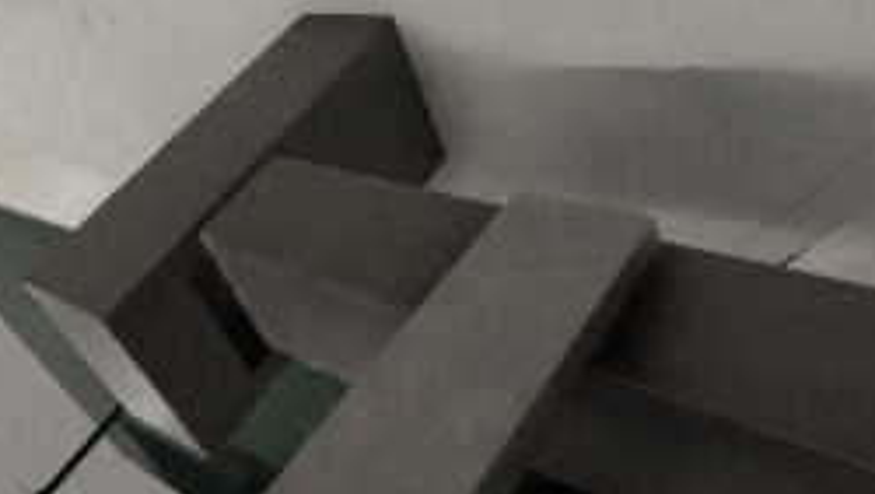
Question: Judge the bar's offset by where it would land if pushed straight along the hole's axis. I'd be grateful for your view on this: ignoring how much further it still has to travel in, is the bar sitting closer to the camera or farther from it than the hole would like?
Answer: closer
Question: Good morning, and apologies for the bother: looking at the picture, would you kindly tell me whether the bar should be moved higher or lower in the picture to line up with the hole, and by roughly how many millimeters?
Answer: Lower, by 9.9 mm
